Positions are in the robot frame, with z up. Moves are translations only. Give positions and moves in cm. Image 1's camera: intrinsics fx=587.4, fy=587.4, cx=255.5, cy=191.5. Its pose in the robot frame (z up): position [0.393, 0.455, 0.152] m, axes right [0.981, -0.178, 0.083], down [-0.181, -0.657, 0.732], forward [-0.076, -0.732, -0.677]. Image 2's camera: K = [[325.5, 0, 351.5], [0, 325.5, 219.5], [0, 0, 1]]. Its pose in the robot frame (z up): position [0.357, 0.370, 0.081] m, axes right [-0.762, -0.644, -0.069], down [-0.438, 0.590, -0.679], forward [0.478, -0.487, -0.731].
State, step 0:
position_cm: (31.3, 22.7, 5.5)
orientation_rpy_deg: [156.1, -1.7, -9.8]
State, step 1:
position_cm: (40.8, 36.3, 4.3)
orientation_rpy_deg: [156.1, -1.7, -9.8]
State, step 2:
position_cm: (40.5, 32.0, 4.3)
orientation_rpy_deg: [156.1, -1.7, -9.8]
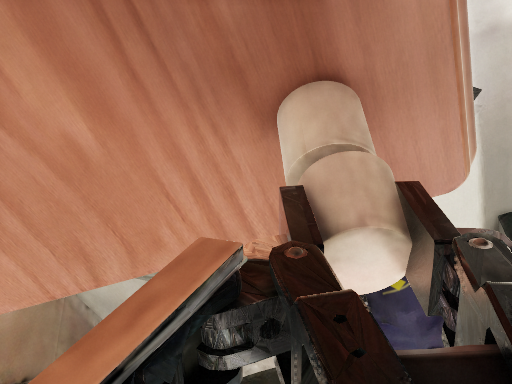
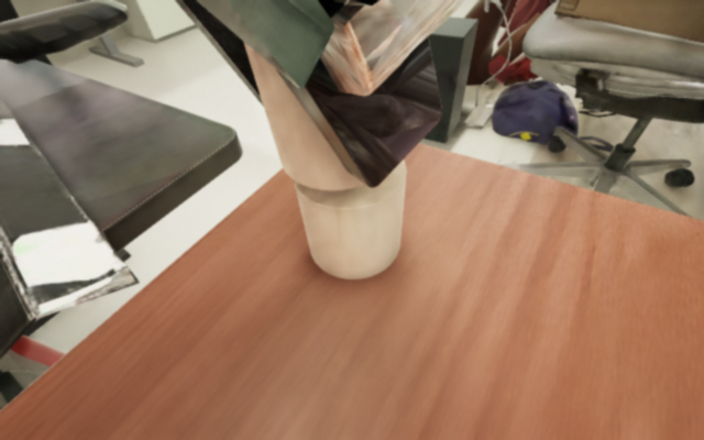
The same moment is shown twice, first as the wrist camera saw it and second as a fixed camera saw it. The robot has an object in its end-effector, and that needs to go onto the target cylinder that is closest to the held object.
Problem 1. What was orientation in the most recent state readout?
[156.1, -1.7, -9.8]
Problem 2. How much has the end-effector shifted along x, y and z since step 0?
(9.2, 9.3, -1.2)
